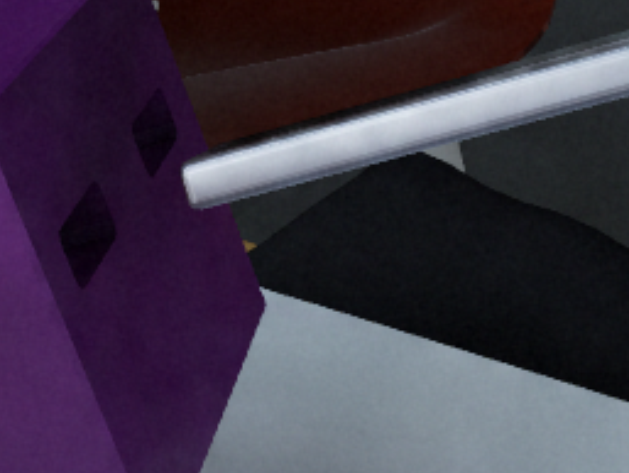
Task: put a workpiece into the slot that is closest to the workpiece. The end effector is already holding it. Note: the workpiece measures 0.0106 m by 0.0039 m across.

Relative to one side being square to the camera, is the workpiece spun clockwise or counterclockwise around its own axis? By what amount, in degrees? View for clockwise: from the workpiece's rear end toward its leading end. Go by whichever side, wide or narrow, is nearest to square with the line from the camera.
counterclockwise, 5 degrees
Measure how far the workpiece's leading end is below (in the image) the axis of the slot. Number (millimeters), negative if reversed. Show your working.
Leading end at (200, 178), slot at (88, 233)
Gap along the axis ≈ 10.7 mm
Pushed straight in, it lands at (78, 211)
Its miss has a component of 23.7 px up in the image
Scale that way ≈ 12.45 px/mm
Offset = 23.7 / 12.45 = 1.9 mm
=> -1.9
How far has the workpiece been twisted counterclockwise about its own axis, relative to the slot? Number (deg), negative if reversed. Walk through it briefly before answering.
Across its leading end, its midline runs from (193, 154) to (207, 201)
Matched to the slot, that would run from (192, 155) to (209, 200)
So it's rolled about 13° clockwise
=> -13
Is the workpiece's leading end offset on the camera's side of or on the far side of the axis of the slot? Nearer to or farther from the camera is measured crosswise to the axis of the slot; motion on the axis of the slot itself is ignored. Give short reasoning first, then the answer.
Leading end at (200, 178), slot at (88, 233)
Gap along the axis ≈ 10.7 mm
Pushed straight in, it lands at (78, 211)
Its miss has a component of 4.3 px towards the camera
Scale that way ≈ 4.59 px/mm
Offset = 4.3 / 4.59 = 0.9 mm
=> camera's side
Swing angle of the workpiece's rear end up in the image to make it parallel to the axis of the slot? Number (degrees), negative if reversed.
0
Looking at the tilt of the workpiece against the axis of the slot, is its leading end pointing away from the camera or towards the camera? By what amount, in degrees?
away, 1 degree
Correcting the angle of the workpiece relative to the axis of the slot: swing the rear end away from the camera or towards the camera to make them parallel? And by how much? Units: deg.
away, 1 degree
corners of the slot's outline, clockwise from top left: (96, 176), (118, 233), (81, 294), (56, 233)
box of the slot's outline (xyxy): [56, 176, 118, 294]
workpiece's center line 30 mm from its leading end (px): (577, 76)
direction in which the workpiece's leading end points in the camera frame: [-0.91, 0.24, 0.33]
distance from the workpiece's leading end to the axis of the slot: 2.1 mm
